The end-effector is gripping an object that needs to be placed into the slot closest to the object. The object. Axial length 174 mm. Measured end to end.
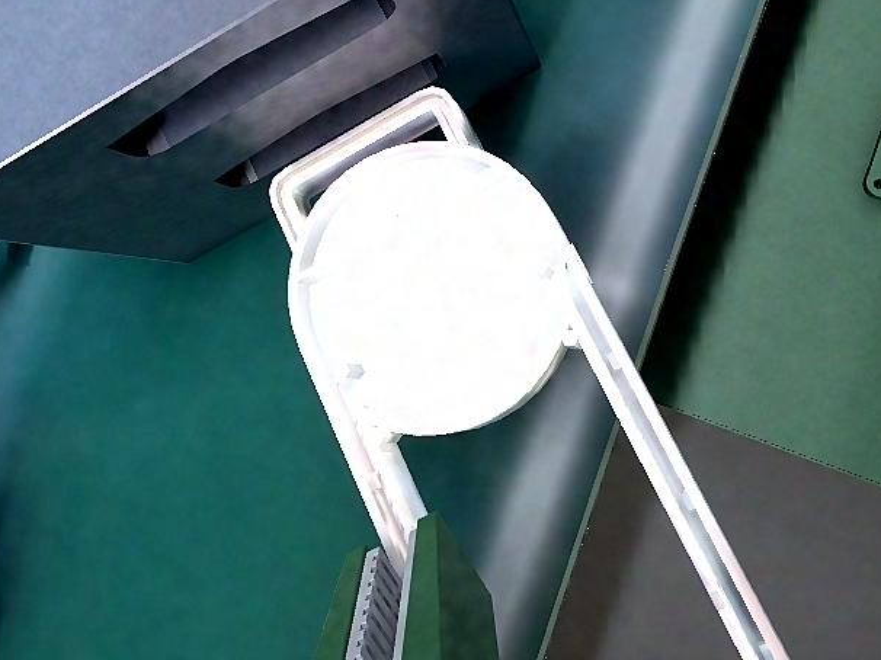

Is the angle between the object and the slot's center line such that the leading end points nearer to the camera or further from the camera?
Further
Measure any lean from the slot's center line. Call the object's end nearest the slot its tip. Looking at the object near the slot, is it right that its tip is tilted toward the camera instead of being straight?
No
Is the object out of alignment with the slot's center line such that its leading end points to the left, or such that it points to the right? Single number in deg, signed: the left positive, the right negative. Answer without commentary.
-0.5
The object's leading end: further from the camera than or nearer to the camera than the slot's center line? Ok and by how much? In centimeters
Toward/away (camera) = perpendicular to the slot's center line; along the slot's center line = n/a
Nearer, 0.05 cm
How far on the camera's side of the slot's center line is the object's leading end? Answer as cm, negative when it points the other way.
+0.05
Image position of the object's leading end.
[358, 136]
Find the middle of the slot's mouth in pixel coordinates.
[330, 123]
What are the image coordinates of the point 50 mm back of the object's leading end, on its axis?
[449, 328]
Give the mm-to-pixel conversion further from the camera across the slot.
1.5
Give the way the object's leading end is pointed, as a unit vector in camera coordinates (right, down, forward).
[-0.42, -0.87, 0.27]
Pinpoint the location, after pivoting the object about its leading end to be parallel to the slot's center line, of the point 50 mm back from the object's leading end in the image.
[452, 329]
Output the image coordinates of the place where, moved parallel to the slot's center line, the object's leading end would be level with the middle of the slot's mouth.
[347, 114]
